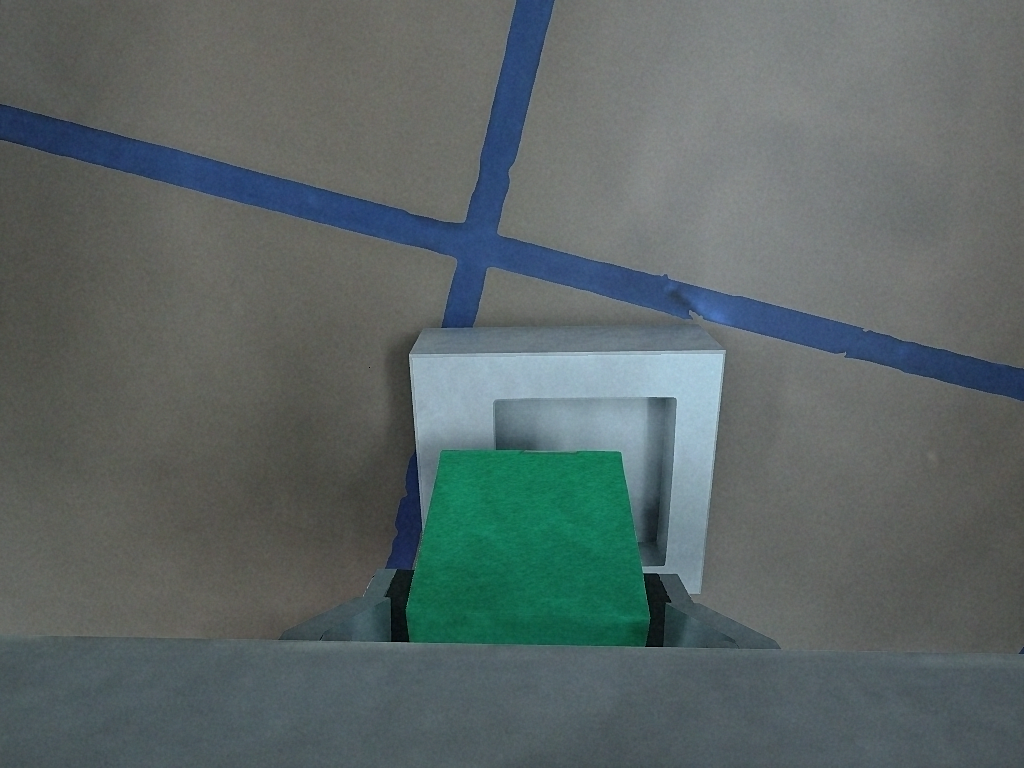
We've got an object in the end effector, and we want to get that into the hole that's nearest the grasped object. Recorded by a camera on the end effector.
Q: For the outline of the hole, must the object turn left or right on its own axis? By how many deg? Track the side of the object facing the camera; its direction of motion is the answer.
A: Left, 1°
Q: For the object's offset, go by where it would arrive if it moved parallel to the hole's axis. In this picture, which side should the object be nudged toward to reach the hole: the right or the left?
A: It should be nudged toward the right.
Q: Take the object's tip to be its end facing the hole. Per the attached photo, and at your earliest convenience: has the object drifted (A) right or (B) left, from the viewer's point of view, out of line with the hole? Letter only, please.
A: B
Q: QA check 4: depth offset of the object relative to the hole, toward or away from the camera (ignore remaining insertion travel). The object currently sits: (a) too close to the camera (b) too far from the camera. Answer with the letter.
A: b
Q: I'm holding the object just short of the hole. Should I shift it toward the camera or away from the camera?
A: I should shift it toward the camera.
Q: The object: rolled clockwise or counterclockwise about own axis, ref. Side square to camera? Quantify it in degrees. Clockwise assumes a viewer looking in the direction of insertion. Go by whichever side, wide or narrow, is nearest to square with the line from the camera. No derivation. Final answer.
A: Clockwise, 2°
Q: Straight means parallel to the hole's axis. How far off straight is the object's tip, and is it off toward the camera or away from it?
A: 11°, toward the camera
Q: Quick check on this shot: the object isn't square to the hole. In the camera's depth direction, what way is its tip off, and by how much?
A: Toward the camera, 11°
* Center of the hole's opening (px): (582, 486)
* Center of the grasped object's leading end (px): (529, 524)
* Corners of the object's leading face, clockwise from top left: (439, 449), (623, 450), (607, 589), (449, 588)
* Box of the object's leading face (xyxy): [439, 449, 623, 589]
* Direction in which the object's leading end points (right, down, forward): [0.01, -0.52, 0.85]
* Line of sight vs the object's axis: 44°
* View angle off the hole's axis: 30°
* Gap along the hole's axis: 13 mm
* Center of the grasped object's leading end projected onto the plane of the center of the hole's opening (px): (529, 499)
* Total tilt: 11°
